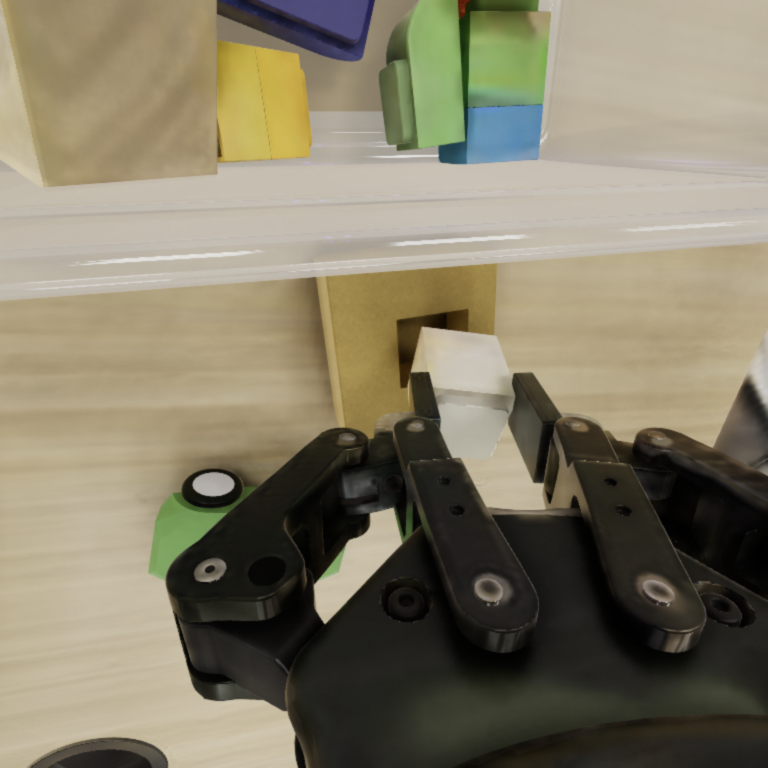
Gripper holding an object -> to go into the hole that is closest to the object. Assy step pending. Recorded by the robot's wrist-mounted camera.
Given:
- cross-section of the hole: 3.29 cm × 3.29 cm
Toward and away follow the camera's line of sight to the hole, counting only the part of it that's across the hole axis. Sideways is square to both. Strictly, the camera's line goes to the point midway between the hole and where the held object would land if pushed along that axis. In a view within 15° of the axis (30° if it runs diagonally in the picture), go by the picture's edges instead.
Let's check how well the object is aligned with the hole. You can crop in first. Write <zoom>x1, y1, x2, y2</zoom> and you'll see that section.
<zoom>350, 260, 560, 470</zoom>
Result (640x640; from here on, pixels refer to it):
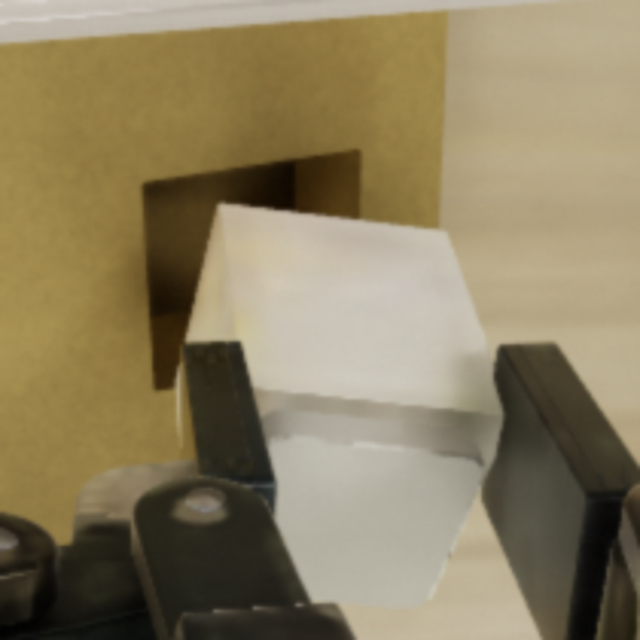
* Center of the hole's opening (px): (255, 272)
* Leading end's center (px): (305, 309)
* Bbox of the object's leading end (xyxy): [174, 201, 447, 406]
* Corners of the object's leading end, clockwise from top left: (217, 201), (447, 230), (383, 406), (174, 383)
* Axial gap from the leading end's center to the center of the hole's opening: 9.7 mm
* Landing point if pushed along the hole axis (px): (280, 285)
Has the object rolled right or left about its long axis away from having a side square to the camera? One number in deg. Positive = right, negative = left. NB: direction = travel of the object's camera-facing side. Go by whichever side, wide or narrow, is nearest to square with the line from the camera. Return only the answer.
22.7
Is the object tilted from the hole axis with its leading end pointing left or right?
Right
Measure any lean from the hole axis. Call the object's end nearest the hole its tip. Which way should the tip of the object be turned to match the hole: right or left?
Left
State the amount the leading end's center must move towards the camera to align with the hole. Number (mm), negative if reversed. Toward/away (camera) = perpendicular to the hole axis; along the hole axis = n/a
4.4
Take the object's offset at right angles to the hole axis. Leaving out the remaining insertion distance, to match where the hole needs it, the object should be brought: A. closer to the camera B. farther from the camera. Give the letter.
A
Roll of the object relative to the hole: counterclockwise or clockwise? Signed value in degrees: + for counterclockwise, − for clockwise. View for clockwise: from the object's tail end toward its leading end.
-10.8
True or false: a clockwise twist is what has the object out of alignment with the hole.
True
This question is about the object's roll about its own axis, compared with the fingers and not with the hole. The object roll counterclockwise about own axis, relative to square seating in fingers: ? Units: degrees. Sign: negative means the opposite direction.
-9.7
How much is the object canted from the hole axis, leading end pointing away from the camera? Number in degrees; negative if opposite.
-0.5
